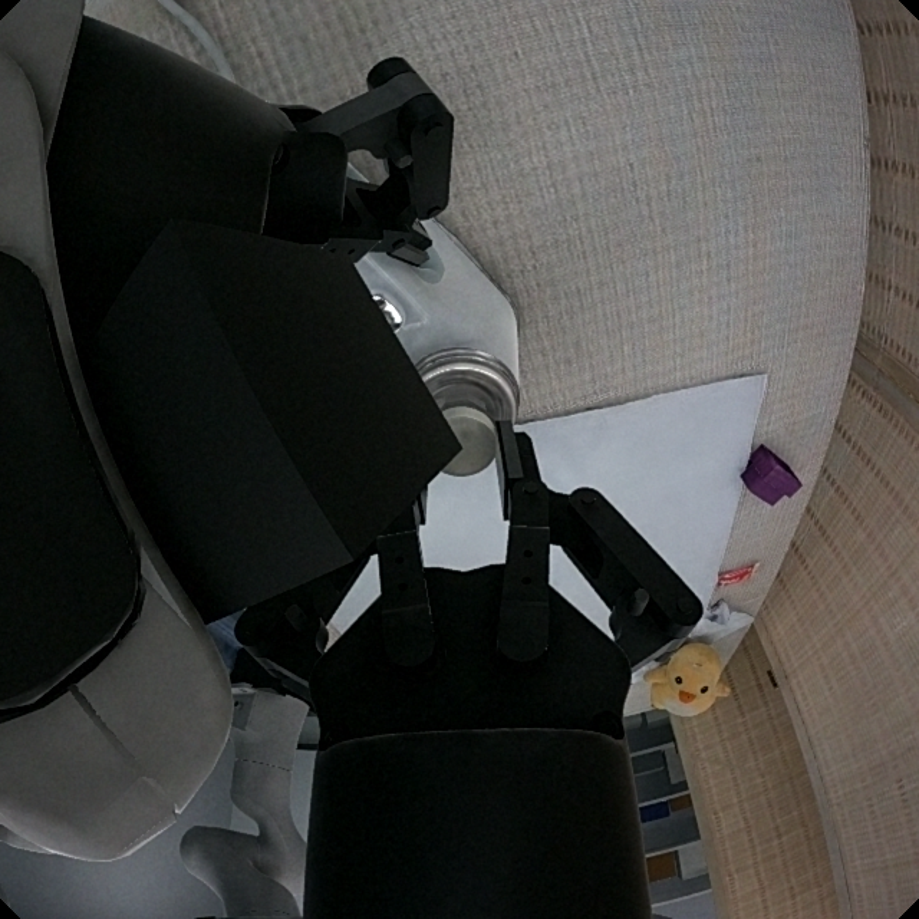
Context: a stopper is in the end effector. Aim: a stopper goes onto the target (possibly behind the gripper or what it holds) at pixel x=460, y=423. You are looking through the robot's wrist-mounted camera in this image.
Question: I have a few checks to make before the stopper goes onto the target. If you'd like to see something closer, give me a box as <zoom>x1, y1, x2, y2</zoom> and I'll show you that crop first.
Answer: <zoom>420, 360, 570, 510</zoom>
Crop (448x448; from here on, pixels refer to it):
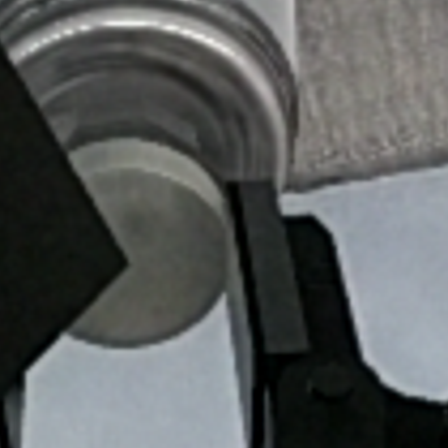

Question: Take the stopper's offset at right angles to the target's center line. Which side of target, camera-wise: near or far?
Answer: Far.

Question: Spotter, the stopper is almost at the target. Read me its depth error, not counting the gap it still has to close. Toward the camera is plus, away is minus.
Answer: -3.9 mm

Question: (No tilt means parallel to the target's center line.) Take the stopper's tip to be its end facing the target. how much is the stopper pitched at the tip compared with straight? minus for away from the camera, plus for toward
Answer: -6°

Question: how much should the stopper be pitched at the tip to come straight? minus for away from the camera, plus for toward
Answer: +6°

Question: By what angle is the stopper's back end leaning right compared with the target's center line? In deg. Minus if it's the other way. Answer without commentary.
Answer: -1
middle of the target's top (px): [123, 188]
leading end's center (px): [124, 232]
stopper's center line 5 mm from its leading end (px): [124, 251]
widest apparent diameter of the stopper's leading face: 208 px
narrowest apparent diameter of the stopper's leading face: 178 px
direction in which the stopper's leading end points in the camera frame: [-0.01, -0.57, 0.82]
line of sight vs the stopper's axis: 32°
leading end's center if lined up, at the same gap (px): [125, 210]
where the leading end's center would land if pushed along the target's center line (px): [122, 209]
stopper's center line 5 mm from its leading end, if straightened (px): [125, 254]
